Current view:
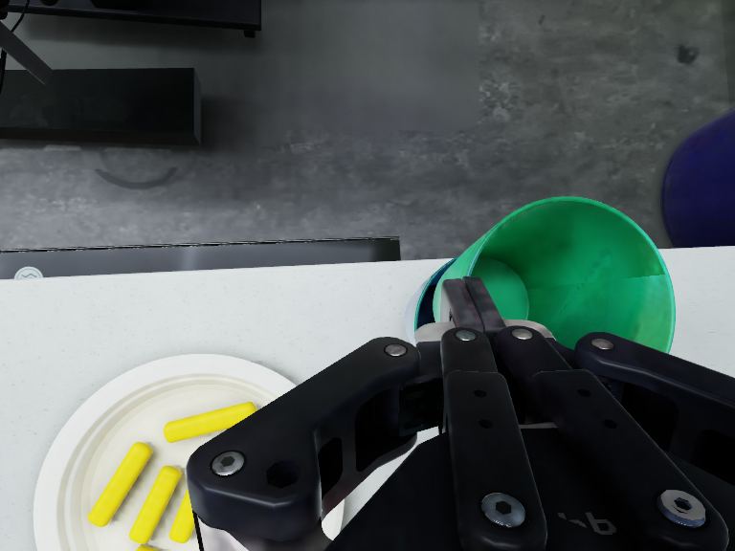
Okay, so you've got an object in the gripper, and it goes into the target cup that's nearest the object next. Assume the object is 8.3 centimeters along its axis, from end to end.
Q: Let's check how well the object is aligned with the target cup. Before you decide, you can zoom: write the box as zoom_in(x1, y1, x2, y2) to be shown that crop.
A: zoom_in(390, 140, 690, 440)
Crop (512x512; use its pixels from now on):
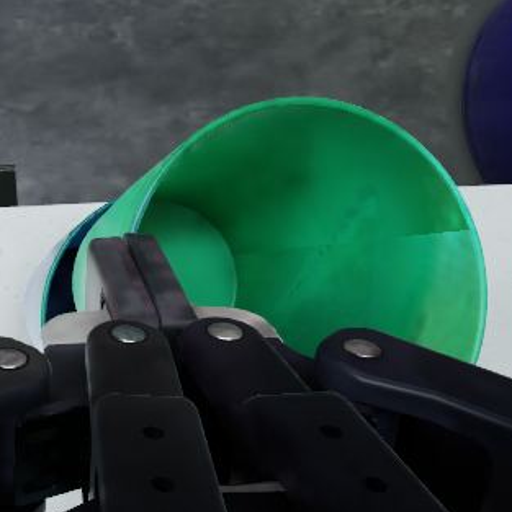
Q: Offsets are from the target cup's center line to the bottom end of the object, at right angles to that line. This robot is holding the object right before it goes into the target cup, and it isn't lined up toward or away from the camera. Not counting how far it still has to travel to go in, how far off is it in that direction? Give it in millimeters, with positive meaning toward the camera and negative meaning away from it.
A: +6.2 mm
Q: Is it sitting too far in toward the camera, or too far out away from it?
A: Too far in toward the camera
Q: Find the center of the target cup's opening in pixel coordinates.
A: (169, 318)
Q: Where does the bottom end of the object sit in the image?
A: (156, 283)
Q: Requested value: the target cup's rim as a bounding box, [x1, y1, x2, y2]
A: [45, 192, 287, 446]
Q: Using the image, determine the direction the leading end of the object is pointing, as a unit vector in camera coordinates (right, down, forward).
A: [-0.14, 0.04, 0.99]
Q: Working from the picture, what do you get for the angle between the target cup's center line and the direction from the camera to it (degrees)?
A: 23°
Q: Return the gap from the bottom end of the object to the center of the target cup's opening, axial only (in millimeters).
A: 2.6 mm
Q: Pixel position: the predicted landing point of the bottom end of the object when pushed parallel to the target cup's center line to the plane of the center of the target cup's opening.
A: (152, 282)
